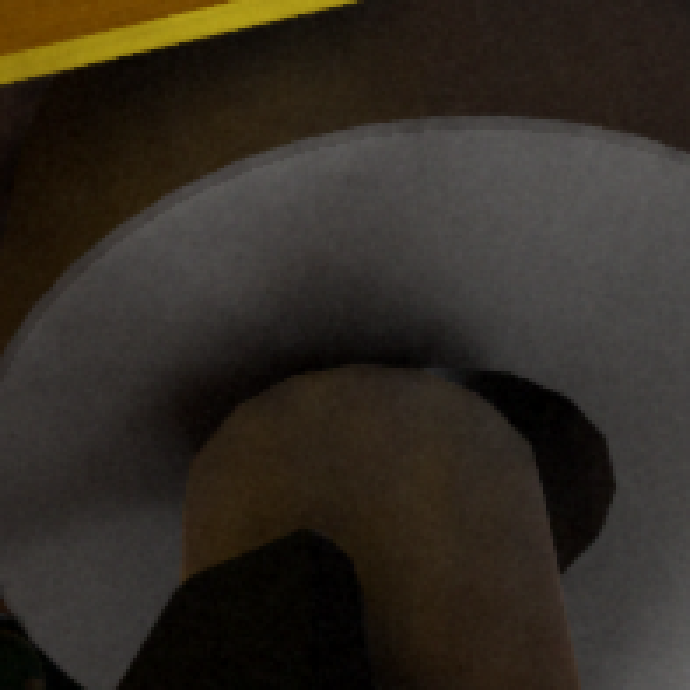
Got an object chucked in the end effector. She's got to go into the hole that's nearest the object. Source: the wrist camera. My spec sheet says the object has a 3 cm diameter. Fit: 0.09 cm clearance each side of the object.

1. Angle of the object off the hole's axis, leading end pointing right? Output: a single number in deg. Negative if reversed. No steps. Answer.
1.7
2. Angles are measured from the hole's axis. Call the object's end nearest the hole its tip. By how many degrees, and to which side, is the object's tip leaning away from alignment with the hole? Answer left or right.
1.7 degrees, right
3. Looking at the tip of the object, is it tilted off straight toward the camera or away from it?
Toward
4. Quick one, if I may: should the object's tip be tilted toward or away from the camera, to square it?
Away
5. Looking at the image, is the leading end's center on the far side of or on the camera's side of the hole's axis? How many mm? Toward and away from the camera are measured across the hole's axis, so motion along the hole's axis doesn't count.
8.0 mm to the camera's side
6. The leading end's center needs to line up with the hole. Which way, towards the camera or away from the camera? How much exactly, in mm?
8.0 mm away
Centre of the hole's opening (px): (437, 499)
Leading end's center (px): (360, 477)
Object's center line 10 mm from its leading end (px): (368, 577)
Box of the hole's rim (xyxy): [261, 368, 613, 617]
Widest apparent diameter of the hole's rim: 354 px
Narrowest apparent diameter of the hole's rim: 246 px
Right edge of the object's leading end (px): (531, 459)
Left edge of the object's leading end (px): (192, 495)
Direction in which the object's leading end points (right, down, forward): [-0.02, -0.52, 0.85]
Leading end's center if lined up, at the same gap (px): (442, 531)
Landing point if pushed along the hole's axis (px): (357, 446)
